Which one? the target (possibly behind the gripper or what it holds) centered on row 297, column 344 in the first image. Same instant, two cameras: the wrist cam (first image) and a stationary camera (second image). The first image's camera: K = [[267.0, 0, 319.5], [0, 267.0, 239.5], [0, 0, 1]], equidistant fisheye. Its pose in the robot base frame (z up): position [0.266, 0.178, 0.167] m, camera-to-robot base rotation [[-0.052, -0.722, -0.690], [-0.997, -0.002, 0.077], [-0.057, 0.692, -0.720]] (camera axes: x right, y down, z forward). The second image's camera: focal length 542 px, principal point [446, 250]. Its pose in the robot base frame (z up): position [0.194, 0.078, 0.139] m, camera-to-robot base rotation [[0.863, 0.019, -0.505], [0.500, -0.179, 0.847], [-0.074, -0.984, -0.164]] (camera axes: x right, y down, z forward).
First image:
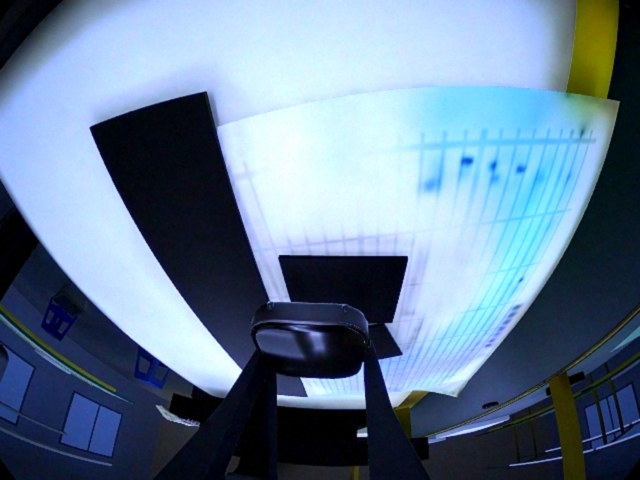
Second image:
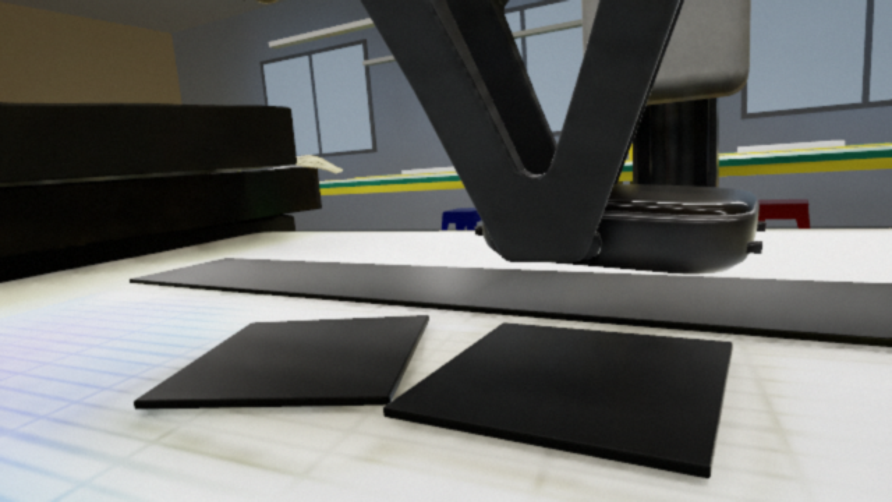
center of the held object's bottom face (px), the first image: [312, 331]
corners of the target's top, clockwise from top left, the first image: [277, 257], [413, 258], [392, 323], [294, 322]
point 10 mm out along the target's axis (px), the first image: [344, 315]
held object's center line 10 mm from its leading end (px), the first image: [310, 353]
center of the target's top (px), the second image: [572, 371]
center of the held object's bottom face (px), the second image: [616, 253]
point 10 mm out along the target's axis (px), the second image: [571, 321]
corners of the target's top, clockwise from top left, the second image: [380, 406], [504, 320], [734, 341], [713, 475]
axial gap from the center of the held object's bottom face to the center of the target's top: 21 mm
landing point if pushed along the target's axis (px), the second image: [618, 352]
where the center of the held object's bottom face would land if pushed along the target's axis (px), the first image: [315, 289]
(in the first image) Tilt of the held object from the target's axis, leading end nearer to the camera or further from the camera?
further
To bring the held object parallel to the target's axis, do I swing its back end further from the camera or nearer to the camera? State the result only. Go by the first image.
further
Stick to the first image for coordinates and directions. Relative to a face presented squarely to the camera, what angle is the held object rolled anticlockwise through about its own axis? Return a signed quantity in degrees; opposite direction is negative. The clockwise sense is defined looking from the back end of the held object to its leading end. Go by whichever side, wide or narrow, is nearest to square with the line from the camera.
5
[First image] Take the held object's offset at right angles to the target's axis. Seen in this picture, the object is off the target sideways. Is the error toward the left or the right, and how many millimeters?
Toward the left, 13 mm
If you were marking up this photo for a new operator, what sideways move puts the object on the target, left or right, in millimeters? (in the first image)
Right, 13 mm
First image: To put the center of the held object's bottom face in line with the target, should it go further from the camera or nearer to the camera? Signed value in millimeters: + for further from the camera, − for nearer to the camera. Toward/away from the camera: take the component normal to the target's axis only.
5
